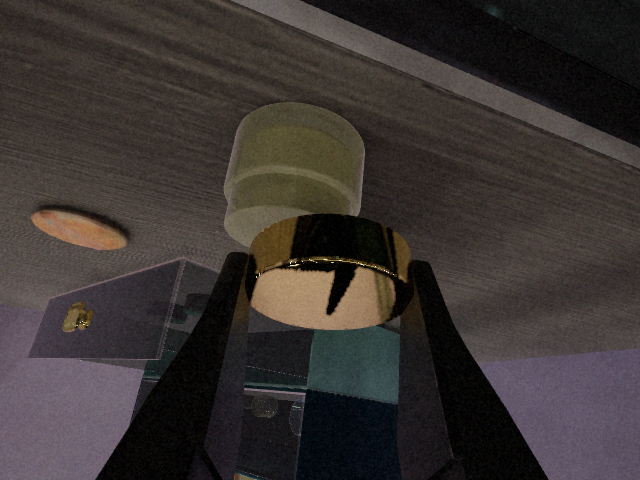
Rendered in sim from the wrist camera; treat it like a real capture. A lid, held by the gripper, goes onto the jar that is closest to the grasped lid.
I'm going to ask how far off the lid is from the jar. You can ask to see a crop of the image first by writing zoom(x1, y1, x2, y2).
zoom(120, 70, 510, 460)
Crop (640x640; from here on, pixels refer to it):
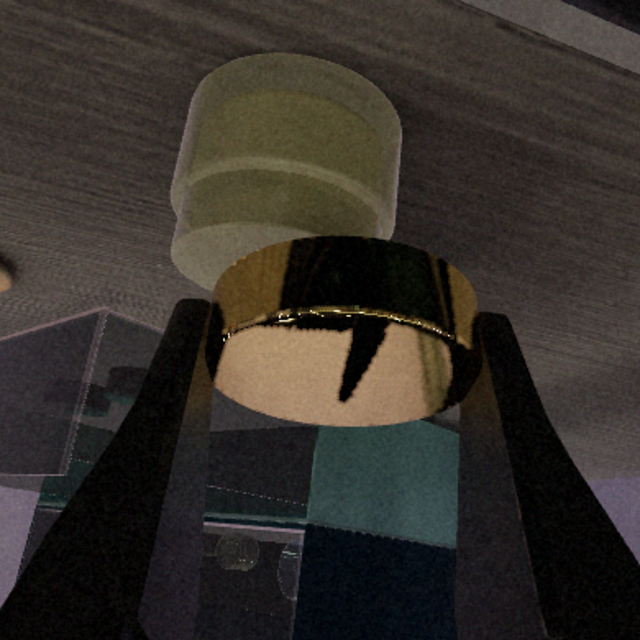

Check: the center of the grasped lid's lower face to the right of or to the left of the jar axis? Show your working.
Leading end at (344, 311), jar at (274, 273)
Gap along the axis ≈ 11.2 mm
Pushed straight on, it lands at (349, 263)
Its miss has a component of 73.2 px to the right
Scale that way ≈ 4.44 px/mm
Offset = 73.2 / 4.44 = 16.5 mm
Answer: Right

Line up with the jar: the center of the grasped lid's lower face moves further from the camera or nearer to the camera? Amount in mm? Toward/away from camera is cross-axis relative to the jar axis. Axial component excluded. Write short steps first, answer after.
Leading end at (344, 311), jar at (274, 273)
Gap along the axis ≈ 11.2 mm
Pushed straight on, it lands at (349, 263)
Its miss has a component of 19.5 px nearer to the camera
Scale that way ≈ 1.77 px/mm
Offset = 19.5 / 1.77 = 11.0 mm
Answer: 11.0 mm further

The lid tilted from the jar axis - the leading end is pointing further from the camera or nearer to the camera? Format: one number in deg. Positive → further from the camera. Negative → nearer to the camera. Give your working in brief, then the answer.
Leading end at (344, 311)
10 mm back along its center line: (342, 354)
If it were straight, that would be at (339, 356)
The difference has a component of 2.3 px nearer to the camera
At about 1.43 px/mm, that's 2.3 / 1.43 = 1.6 mm
Its rear end leans asin(1.6 / 10) = 9° that way, so its leading end points further from the camera
Answer: 9

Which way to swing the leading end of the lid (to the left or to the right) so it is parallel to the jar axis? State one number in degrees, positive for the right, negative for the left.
3

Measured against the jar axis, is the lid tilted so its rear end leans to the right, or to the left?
Right

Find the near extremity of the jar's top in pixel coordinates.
(274, 226)

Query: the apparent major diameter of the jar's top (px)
210

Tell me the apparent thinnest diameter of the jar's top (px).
81

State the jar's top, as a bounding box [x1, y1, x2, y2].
[170, 225, 377, 310]

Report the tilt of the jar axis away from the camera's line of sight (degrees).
67

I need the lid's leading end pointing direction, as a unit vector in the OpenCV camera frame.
[0.04, -0.85, 0.53]

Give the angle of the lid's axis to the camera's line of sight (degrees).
61
